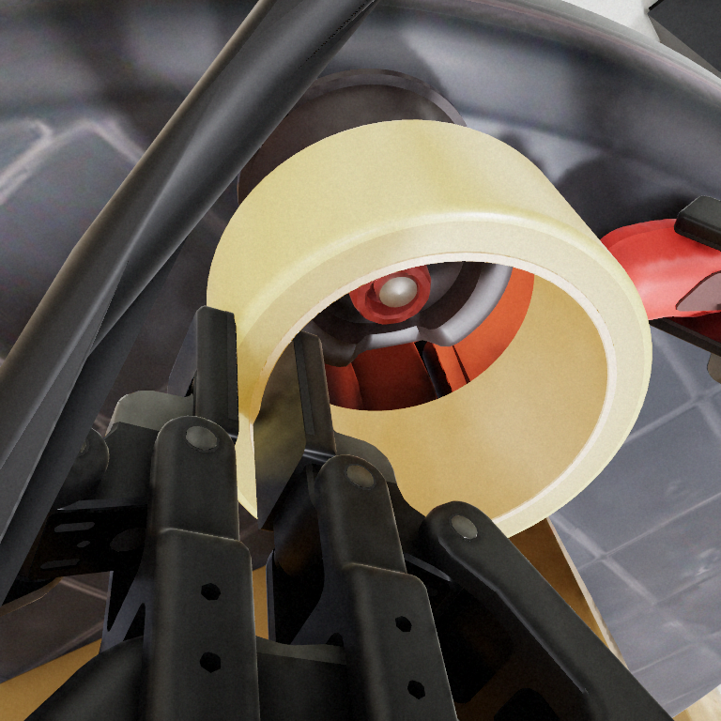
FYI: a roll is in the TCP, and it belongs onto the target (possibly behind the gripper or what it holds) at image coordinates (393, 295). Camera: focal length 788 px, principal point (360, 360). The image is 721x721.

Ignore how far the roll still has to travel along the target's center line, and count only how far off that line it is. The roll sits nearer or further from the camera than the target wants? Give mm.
Nearer, 10 mm.
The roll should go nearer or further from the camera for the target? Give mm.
Further, 10 mm.
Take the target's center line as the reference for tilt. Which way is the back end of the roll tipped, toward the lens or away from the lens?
Toward the lens
